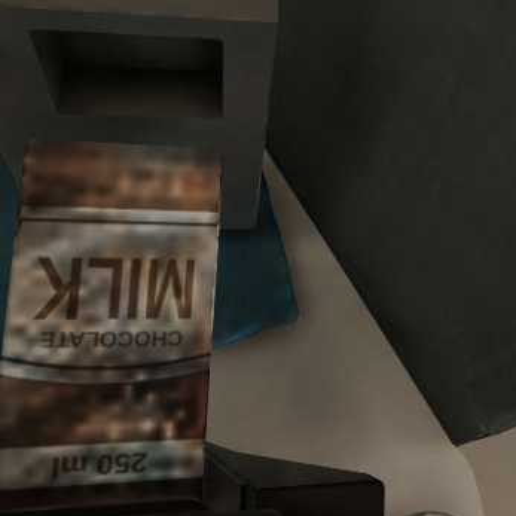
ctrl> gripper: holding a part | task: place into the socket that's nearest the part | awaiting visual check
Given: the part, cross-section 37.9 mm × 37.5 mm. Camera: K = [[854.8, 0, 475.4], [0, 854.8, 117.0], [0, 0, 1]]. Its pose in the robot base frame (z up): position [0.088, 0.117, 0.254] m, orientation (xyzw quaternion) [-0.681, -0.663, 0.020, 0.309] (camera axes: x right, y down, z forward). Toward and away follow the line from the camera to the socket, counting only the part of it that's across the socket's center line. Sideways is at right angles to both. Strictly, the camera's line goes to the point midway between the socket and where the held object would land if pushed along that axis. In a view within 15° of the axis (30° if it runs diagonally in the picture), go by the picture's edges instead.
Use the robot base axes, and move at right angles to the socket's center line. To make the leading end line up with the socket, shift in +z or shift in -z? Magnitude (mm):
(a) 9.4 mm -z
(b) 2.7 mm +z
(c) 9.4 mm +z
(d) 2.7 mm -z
b
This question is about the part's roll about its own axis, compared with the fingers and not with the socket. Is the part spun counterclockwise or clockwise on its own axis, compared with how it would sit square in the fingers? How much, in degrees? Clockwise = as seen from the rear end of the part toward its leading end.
1° counterclockwise
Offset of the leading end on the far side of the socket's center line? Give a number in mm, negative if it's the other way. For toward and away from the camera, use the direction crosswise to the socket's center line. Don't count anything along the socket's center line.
2.7
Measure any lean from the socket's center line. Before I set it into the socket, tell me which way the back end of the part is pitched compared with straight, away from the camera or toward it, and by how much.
Away from the camera by 16°
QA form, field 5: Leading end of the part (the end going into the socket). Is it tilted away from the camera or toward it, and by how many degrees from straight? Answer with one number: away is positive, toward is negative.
-16°
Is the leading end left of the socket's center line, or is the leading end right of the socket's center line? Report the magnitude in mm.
0.5 mm right
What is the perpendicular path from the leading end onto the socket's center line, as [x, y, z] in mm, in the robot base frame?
[0.0, -0.6, 2.7]
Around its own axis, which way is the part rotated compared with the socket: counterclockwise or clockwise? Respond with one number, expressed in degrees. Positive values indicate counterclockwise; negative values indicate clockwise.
-4
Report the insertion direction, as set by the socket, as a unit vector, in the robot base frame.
[-1.00, 0.02, 0.00]
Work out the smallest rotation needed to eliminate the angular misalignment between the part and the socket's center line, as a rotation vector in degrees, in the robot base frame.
[0, -16, 0]
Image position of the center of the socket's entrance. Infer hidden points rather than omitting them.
(135,78)
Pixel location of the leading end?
(131,157)
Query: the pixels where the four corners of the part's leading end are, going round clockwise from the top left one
(24,138), (224,149), (214,172), (48,164)
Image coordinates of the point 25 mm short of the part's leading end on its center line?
(121,270)
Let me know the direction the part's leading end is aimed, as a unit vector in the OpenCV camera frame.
[0.00, -0.98, 0.20]
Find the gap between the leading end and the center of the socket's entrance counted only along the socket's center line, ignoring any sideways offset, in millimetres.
18.7
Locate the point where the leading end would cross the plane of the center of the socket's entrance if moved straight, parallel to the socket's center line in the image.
(137,84)
